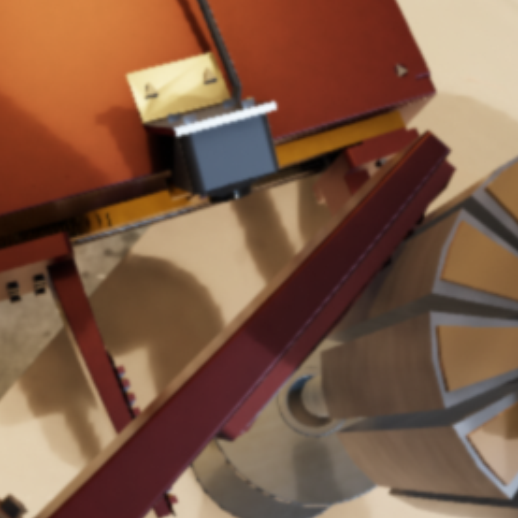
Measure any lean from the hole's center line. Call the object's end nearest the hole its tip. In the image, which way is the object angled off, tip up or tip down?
Tip up

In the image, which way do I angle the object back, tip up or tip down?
Tip down

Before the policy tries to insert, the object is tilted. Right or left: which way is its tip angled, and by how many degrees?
Left, 4 degrees

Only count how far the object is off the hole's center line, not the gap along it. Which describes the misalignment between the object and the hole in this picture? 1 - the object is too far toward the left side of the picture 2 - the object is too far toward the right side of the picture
1

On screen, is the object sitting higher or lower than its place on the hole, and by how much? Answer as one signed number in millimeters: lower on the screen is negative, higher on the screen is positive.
-4 mm

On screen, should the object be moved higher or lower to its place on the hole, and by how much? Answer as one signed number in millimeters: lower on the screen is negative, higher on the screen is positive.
+4 mm

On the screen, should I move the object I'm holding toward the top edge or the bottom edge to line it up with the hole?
top
